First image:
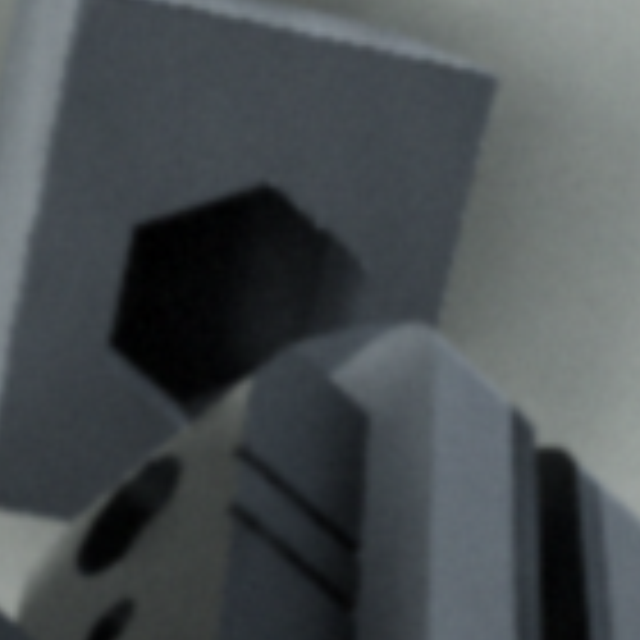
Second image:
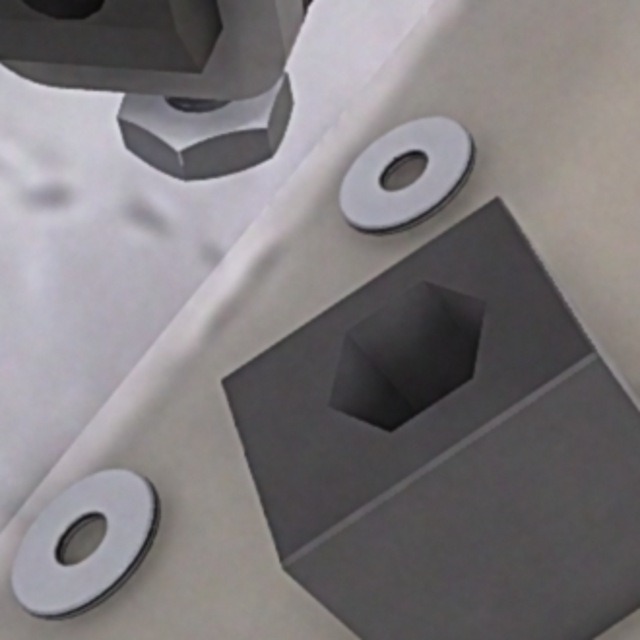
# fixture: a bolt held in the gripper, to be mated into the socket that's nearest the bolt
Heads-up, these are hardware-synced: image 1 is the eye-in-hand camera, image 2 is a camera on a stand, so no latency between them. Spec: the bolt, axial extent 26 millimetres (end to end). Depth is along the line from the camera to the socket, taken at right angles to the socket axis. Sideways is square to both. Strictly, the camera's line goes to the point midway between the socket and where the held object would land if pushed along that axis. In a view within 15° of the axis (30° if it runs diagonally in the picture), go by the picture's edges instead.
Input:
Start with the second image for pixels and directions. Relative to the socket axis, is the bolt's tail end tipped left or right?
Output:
Right
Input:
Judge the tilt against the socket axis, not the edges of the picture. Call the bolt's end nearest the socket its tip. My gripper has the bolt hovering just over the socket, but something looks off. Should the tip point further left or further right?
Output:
Further right.
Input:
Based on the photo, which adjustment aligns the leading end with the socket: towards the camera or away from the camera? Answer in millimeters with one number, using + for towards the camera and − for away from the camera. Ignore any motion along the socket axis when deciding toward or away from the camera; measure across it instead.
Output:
2
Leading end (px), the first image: (375, 421)
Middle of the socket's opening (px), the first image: (241, 319)
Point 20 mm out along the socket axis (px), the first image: (304, 390)
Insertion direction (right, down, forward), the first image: [-0.19, -0.31, 0.93]
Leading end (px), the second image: (212, 131)
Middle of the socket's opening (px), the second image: (407, 353)
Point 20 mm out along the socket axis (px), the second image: (285, 210)
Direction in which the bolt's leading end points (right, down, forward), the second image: [-0.02, 0.71, 0.71]
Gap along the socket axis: 29 mm
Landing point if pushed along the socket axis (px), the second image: (395, 345)
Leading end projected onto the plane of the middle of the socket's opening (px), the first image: (274, 315)
